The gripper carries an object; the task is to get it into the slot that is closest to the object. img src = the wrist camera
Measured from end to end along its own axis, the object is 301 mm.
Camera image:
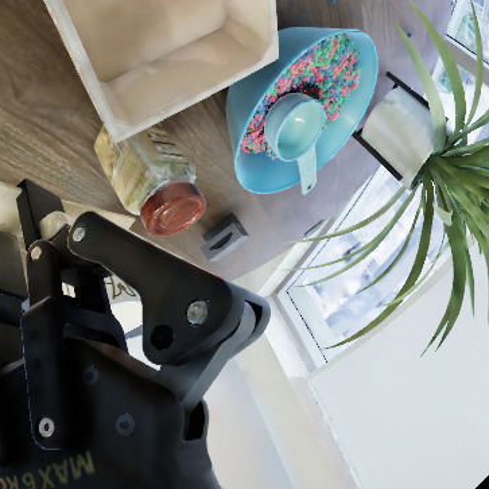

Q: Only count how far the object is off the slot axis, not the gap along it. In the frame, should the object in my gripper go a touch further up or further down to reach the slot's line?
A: up
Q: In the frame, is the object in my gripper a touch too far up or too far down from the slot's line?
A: down
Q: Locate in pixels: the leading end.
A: (117, 233)
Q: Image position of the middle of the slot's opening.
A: (221, 242)
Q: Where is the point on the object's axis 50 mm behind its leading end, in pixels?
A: (70, 226)
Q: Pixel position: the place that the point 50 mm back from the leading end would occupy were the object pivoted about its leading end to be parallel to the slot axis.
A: (69, 226)
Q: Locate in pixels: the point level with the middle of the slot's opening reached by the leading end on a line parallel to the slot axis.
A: (220, 246)
